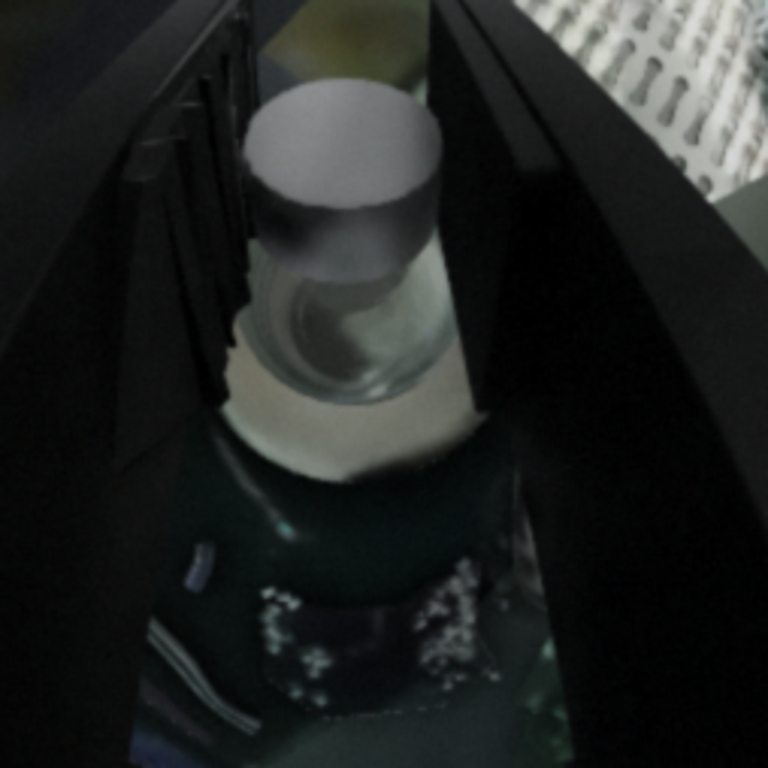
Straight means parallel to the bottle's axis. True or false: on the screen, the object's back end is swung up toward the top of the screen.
True
